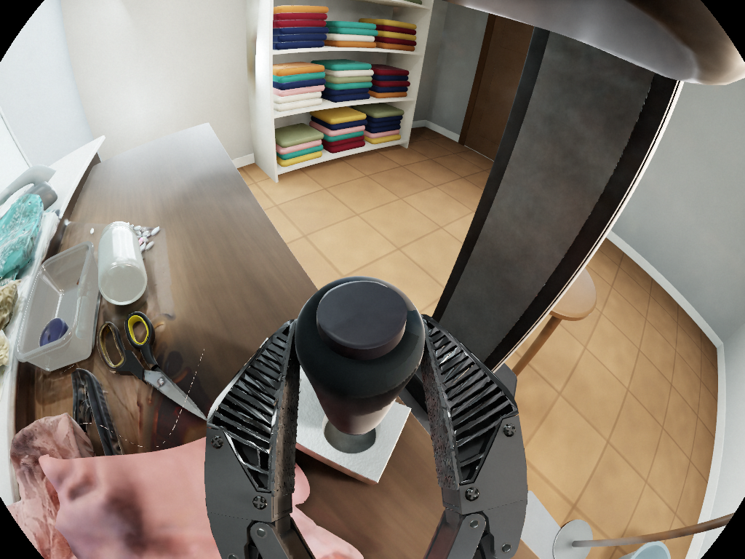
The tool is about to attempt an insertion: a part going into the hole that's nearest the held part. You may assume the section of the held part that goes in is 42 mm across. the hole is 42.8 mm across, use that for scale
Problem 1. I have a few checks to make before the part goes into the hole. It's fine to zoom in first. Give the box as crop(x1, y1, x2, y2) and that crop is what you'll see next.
crop(230, 210, 480, 460)
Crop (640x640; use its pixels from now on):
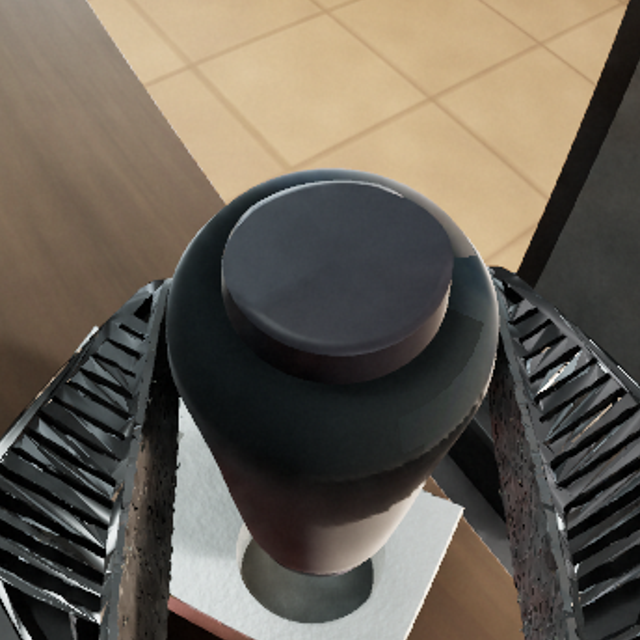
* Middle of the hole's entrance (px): [311, 552]
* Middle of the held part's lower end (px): [319, 514]
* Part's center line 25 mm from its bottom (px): [320, 490]
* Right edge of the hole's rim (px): [384, 564]
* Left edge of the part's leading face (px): [254, 502]
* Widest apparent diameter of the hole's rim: 149 px
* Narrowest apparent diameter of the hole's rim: 139 px
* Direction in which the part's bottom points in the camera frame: [-0.07, 0.64, 0.77]
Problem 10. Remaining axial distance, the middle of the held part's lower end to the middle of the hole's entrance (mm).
Can't tell exactly from nearly end-on: about 1 to 25 mm. A look from the side would settle it.
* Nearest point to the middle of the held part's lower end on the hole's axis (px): [312, 544]
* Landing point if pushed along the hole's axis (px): [317, 523]
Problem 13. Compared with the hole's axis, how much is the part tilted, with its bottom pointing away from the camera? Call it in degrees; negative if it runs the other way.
+3
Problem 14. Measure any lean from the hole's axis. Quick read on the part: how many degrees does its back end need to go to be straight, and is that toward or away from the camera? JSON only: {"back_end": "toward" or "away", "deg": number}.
{"back_end": "away", "deg": 3}
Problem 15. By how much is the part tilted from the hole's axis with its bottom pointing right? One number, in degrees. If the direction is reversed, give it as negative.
+2
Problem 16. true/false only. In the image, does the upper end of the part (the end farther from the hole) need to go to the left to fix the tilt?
false
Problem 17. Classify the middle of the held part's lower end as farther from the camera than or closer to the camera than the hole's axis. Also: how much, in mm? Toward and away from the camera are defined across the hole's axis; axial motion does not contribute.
9 mm farther
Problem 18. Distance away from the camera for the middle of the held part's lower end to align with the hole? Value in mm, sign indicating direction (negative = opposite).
-9
